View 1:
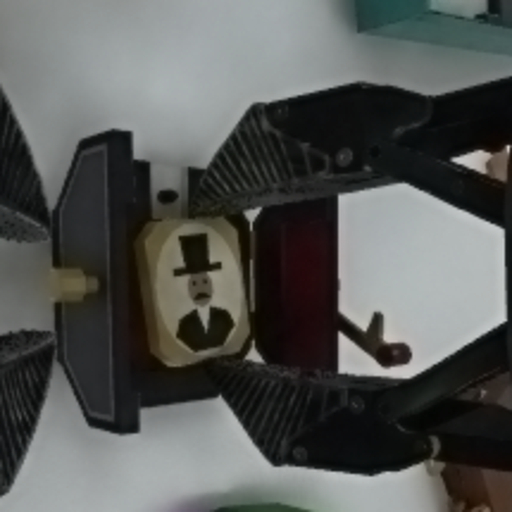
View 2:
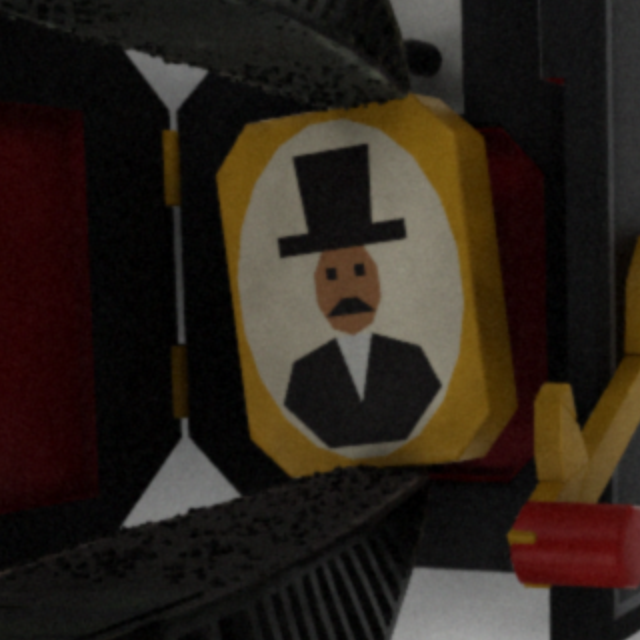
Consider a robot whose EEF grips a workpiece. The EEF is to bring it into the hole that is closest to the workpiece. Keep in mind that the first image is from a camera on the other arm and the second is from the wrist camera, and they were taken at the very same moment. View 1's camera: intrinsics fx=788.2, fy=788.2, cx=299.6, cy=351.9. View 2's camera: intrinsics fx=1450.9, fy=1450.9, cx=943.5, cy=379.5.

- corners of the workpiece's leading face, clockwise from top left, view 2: [245, 135], [480, 92], [525, 452], [290, 476]
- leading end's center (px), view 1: [188, 290]
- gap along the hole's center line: 8.2 mm
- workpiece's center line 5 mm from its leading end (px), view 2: [357, 290]
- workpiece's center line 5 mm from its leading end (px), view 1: [197, 289]
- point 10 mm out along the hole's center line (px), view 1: [191, 297]
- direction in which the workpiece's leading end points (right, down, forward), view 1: [-0.67, -0.03, 0.74]
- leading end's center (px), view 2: [382, 290]
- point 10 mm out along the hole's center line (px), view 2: [372, 308]
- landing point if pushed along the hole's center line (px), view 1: [174, 290]
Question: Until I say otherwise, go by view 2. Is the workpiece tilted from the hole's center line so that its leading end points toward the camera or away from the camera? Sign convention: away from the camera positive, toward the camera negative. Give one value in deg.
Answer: -4
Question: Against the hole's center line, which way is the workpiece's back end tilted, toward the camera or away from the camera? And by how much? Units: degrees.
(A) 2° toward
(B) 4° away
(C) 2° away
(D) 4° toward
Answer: B
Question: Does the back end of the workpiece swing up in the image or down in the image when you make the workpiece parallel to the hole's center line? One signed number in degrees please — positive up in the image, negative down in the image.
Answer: -1
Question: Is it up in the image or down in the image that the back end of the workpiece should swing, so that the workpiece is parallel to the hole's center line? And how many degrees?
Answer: 1° down
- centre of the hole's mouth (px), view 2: [413, 305]
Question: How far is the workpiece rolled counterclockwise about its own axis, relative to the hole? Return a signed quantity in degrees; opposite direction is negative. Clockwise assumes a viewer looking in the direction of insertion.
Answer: 8
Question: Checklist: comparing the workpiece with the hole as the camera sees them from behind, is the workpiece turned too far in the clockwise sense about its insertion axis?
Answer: No
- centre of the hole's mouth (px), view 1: [173, 297]
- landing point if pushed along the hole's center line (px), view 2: [416, 288]
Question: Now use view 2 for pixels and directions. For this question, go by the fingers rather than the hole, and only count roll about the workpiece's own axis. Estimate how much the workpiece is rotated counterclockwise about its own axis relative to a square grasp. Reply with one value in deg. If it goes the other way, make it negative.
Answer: 6
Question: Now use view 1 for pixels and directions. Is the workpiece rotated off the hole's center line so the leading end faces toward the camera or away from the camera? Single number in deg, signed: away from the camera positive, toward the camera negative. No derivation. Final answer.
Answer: 4
